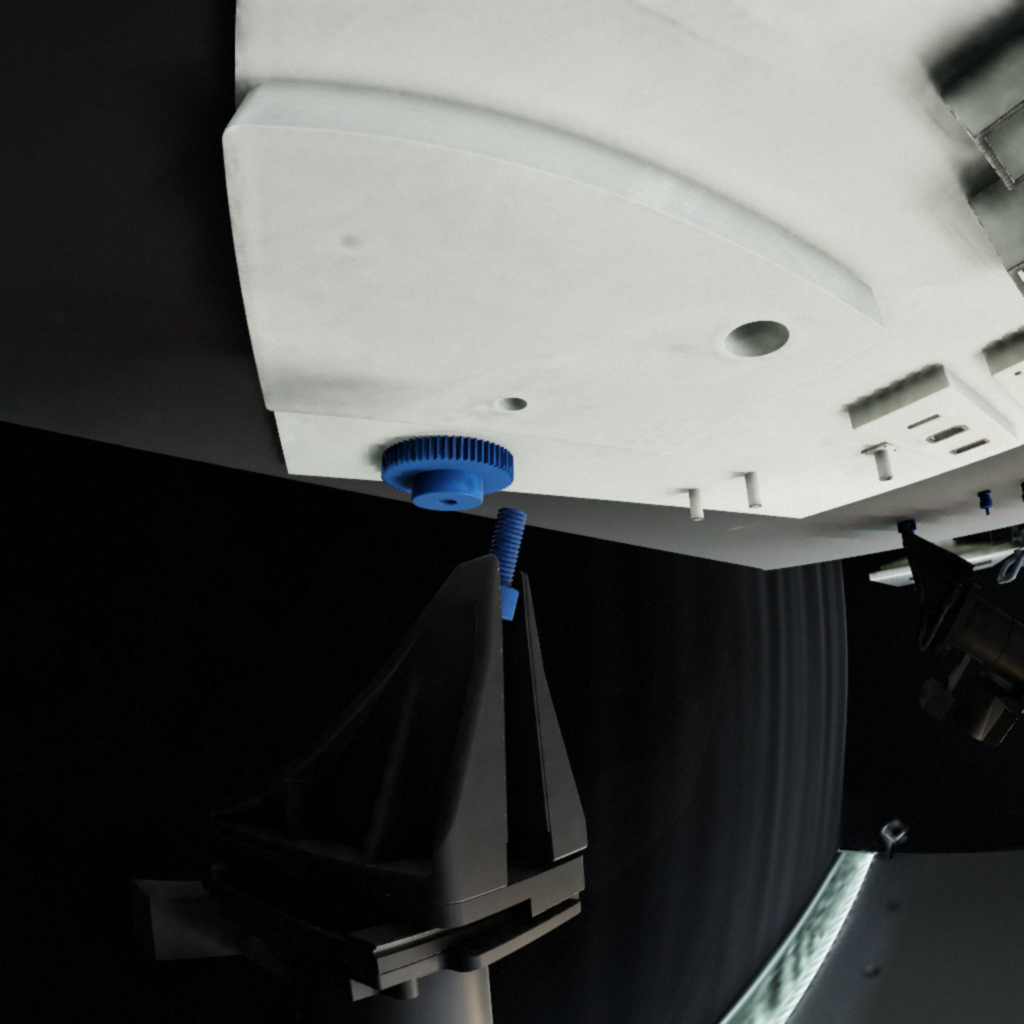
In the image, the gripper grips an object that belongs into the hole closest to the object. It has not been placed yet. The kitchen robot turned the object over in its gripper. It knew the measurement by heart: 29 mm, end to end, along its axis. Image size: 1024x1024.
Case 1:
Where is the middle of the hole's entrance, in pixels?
[511, 404]

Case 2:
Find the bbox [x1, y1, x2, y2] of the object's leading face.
[498, 507, 527, 517]

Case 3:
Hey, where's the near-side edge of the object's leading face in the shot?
[512, 508]

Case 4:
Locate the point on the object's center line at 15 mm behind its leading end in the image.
[500, 566]

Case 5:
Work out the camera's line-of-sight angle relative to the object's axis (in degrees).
77°

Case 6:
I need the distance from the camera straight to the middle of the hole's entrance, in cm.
15.4 cm

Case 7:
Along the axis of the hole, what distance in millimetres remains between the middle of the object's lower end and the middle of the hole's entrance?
34.6 mm

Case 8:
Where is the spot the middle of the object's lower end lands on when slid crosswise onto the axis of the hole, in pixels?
[513, 516]

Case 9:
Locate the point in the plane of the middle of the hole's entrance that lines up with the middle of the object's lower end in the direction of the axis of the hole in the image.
[511, 397]

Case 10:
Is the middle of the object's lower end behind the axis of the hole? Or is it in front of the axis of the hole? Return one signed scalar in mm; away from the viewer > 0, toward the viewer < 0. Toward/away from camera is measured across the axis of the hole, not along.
-4.9

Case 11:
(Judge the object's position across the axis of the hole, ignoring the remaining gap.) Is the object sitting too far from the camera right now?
No

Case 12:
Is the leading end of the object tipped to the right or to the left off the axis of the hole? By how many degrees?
Right, 14°

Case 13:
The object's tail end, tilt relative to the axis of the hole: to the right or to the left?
Left
